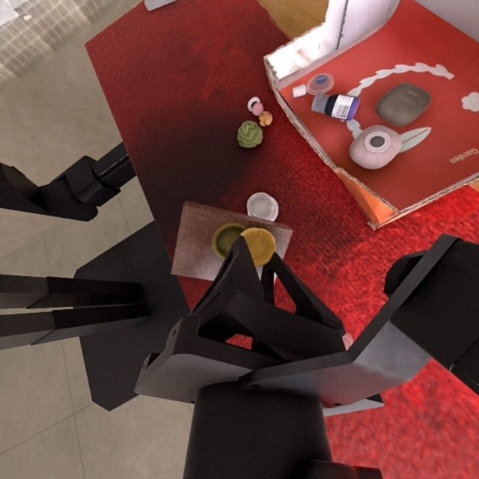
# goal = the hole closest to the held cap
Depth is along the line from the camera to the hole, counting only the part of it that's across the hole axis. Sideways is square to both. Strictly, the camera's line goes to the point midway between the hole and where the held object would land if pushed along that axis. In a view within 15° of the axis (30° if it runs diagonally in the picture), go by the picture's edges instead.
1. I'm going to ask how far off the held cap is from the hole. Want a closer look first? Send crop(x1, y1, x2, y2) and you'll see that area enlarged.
crop(190, 170, 310, 290)
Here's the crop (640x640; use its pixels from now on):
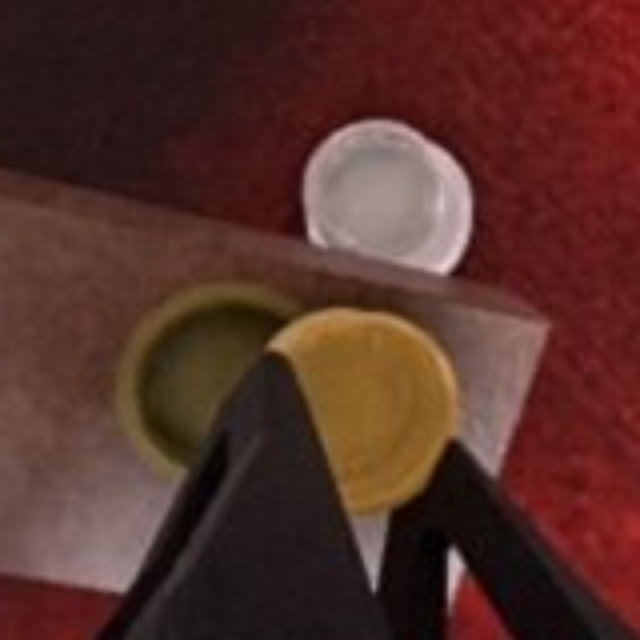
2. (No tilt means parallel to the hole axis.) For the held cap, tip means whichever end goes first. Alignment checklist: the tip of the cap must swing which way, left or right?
right
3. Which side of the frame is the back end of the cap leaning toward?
Right
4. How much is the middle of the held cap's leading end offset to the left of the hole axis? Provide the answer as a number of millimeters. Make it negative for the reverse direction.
-16.1
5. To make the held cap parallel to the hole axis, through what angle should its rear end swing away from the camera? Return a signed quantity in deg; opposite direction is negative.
5
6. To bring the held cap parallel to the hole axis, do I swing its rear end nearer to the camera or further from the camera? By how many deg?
Further, 5°
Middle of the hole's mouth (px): (227, 391)
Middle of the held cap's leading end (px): (334, 398)
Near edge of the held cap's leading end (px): (301, 316)
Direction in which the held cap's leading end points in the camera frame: [-0.25, -0.19, 0.95]
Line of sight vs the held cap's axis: 22°
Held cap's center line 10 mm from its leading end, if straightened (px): (346, 421)
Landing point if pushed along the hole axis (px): (320, 373)
